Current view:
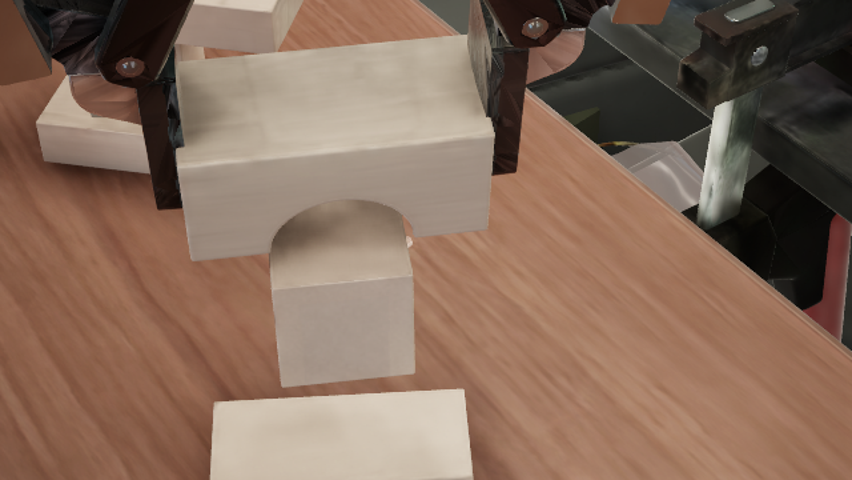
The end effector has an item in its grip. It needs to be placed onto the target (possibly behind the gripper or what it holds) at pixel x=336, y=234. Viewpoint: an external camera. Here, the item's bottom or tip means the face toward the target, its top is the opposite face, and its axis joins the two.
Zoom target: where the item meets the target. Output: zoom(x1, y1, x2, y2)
zoom(100, 0, 560, 460)
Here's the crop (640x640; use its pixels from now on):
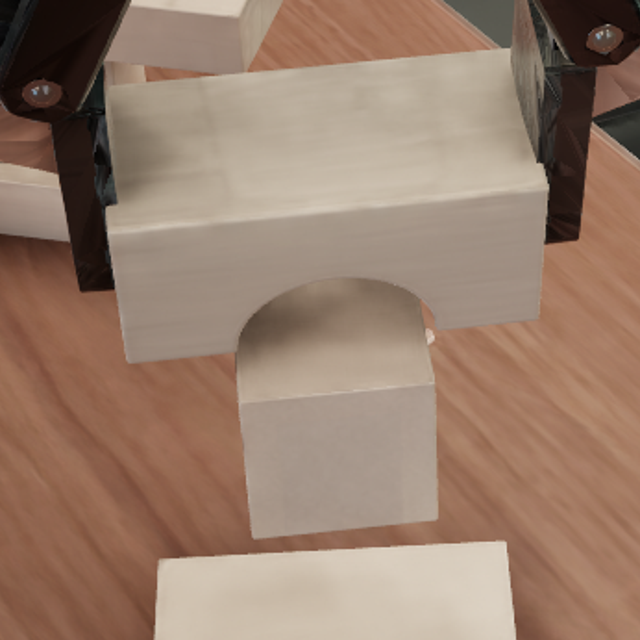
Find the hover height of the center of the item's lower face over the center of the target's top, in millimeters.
6.7 mm
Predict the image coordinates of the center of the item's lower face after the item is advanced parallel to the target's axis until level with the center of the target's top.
[326, 305]
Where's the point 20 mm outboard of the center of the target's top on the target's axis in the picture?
[321, 220]
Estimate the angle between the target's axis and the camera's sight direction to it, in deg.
50°
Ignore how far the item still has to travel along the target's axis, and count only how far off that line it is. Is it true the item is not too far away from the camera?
No
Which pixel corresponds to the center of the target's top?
[328, 325]
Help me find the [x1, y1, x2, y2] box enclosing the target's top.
[225, 254, 438, 402]
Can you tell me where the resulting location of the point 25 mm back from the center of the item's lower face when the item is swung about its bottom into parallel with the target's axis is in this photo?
[315, 135]
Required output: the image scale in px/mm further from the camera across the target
4.3
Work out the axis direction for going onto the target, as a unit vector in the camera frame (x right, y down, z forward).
[0.01, 0.76, 0.65]
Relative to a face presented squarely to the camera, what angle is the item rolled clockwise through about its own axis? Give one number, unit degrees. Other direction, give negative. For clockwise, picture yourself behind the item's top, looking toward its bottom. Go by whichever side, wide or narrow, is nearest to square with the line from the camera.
-5
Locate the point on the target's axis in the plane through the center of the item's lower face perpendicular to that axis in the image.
[326, 291]
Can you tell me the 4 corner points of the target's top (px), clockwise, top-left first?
[225, 271], [413, 254], [438, 383], [236, 402]
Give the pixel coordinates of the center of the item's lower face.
[324, 270]
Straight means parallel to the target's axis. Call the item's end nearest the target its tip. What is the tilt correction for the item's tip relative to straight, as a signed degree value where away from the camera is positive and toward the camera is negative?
-9°
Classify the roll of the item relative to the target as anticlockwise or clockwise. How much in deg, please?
anticlockwise, 1°
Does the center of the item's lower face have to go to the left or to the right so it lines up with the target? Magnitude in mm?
right, 0.1 mm
